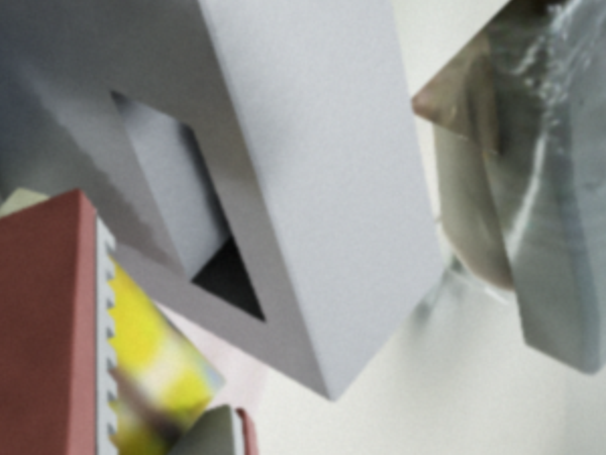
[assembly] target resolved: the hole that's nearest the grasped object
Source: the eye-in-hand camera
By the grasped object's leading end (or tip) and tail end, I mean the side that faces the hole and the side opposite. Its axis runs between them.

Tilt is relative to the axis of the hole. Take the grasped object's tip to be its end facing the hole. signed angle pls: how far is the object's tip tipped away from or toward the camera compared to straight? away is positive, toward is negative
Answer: -7°
